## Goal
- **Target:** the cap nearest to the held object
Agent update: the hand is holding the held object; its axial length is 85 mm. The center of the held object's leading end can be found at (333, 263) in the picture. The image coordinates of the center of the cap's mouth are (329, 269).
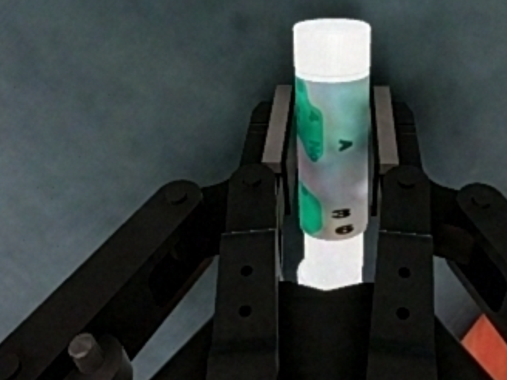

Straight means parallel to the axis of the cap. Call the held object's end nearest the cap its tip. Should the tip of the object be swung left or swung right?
It should be swung right.
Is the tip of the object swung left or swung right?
It's swung left.
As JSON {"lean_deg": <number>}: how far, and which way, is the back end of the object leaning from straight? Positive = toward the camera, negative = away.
{"lean_deg": -4}
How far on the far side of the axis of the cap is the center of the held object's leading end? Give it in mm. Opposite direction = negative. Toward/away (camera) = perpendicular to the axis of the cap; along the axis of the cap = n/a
-4.8
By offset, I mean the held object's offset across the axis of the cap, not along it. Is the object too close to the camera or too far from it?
Too close
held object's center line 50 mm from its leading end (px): (332, 131)
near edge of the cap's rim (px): (330, 289)
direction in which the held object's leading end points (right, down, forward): [0.01, 0.95, 0.31]
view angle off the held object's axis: 55 deg
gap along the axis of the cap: 6.5 mm
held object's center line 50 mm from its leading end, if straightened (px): (328, 135)
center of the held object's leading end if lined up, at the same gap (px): (328, 255)
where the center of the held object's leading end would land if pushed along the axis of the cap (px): (334, 278)
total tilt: 4 deg
